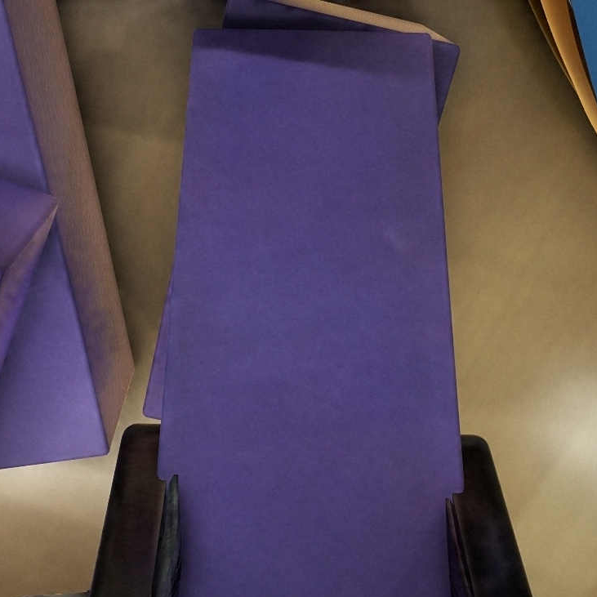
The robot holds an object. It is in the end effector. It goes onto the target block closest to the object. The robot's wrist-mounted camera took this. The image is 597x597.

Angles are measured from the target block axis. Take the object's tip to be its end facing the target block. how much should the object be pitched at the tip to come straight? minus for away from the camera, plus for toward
+5°
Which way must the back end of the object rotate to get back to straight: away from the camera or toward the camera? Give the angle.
Away from the camera, 5°
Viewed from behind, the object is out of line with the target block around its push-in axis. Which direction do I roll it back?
Clockwise
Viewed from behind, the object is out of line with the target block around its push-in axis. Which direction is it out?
Counterclockwise
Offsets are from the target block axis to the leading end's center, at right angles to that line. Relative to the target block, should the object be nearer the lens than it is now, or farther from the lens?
Nearer
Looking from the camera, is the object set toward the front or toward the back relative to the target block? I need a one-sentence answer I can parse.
It is set toward the back.
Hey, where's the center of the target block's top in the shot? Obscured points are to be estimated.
(289, 246)
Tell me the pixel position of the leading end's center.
(301, 269)
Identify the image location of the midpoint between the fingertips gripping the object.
(303, 473)
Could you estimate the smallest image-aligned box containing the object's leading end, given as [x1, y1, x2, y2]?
[189, 27, 430, 481]
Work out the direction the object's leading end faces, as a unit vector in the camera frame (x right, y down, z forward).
[0.03, -0.29, 0.96]
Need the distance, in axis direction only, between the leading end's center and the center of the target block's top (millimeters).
5.9
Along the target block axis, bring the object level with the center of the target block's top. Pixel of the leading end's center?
(300, 257)
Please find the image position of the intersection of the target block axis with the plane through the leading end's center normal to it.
(290, 257)
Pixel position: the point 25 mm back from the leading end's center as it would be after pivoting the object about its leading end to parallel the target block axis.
(307, 327)
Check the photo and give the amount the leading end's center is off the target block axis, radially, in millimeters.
2.7
